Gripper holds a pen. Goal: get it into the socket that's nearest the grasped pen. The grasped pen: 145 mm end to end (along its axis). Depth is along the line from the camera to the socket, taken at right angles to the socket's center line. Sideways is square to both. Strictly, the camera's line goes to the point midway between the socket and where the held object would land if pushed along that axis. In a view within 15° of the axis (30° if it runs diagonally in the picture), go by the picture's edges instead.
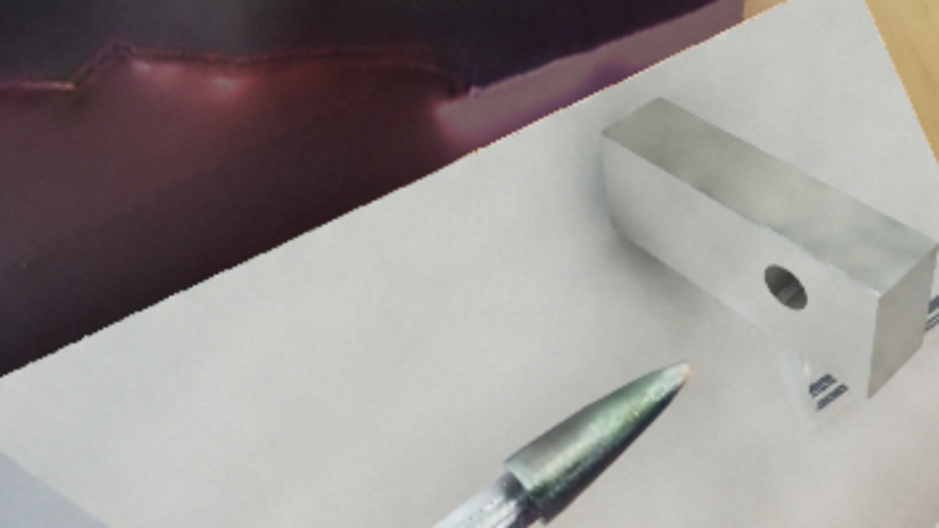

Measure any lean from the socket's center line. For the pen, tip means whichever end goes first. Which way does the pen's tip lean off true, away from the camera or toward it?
Toward
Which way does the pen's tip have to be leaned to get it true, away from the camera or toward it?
Away
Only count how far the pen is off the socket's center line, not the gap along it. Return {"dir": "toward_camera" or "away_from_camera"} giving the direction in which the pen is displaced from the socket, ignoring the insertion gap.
{"dir": "away_from_camera"}
